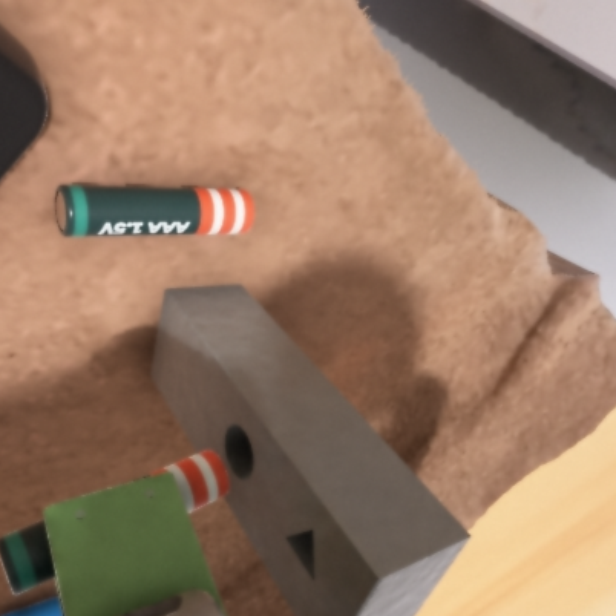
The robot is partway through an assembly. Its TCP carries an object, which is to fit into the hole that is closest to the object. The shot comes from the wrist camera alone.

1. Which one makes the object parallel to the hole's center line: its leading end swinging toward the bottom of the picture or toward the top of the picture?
Down
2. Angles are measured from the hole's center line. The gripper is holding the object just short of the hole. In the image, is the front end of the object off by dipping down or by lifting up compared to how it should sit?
up
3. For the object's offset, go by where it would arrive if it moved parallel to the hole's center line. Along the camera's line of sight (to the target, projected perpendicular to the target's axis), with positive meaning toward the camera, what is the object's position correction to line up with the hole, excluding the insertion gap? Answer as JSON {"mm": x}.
{"mm": -3.4}
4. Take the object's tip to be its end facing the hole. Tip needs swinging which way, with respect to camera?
Away from the camera.
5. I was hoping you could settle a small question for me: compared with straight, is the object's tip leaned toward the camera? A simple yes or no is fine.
Yes
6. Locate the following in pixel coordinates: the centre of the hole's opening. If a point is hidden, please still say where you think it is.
[238, 452]
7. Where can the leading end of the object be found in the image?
[222, 469]
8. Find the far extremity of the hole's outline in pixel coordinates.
[226, 455]
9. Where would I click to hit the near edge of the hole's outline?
[251, 448]
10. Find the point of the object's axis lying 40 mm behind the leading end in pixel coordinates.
[29, 556]
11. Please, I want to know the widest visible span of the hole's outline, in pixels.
57 px
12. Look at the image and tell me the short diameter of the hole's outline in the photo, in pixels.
26 px
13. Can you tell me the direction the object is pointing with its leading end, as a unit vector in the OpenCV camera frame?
[0.81, -0.28, 0.52]
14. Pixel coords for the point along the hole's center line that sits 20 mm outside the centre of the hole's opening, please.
[155, 473]
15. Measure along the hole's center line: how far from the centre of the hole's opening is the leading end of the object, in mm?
6.7 mm
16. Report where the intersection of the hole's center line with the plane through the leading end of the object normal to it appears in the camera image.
[212, 458]
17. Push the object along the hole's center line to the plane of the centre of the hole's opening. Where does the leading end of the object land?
[248, 462]
